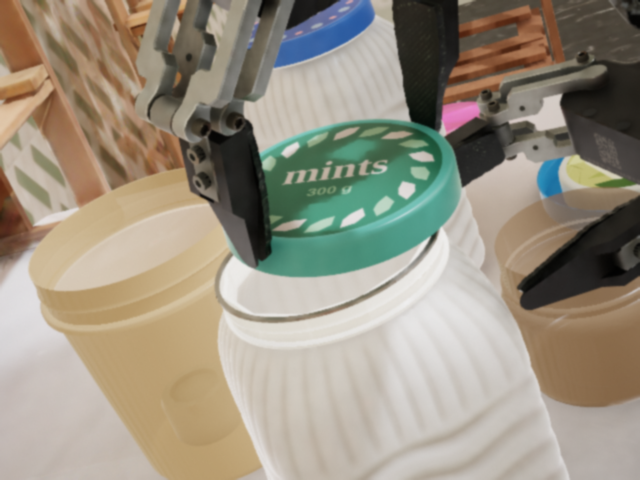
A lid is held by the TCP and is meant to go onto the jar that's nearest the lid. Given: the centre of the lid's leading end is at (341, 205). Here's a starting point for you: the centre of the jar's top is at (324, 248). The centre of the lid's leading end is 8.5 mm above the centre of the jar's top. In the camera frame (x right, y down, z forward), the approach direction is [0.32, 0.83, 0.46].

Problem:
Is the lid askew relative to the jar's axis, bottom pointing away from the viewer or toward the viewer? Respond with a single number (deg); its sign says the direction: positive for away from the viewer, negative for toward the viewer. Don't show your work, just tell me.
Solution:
4.0
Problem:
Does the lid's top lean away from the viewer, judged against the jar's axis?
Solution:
no
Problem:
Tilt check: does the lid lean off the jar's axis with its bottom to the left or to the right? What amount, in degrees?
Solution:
left, 4.6 degrees
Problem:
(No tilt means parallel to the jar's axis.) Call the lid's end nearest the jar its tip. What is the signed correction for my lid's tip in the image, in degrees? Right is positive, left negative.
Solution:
4.6°
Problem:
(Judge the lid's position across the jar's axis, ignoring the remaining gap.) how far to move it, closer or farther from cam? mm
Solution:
closer, 10.2 mm
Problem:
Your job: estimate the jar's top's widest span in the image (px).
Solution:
238 px
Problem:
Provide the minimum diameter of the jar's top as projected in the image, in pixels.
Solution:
112 px
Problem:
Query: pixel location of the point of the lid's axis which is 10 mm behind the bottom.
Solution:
(335, 182)
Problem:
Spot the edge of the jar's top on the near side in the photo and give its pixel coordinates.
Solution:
(345, 306)
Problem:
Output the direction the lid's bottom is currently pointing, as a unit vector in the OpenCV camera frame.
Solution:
[0.23, 0.82, 0.52]
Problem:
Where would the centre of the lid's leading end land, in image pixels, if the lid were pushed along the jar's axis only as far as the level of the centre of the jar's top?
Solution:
(348, 225)
